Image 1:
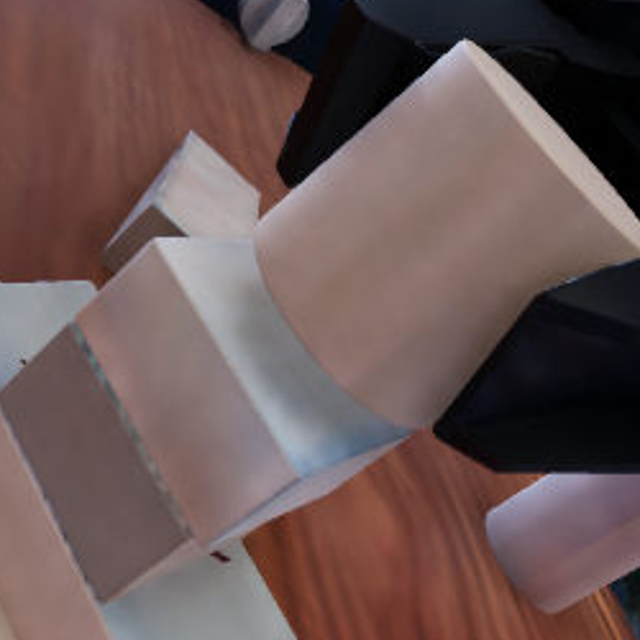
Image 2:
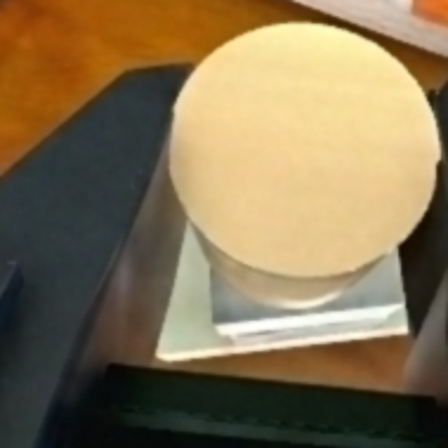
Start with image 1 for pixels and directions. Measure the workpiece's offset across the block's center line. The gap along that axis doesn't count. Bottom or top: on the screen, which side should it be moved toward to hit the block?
top
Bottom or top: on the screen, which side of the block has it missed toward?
bottom
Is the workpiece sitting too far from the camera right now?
No
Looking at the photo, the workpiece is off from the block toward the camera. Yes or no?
Yes
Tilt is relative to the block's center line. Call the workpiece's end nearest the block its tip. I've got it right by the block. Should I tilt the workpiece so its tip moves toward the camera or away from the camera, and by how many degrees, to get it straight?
Tip away from the camera, 2°
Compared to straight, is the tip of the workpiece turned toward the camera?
Yes
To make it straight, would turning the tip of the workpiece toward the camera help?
No
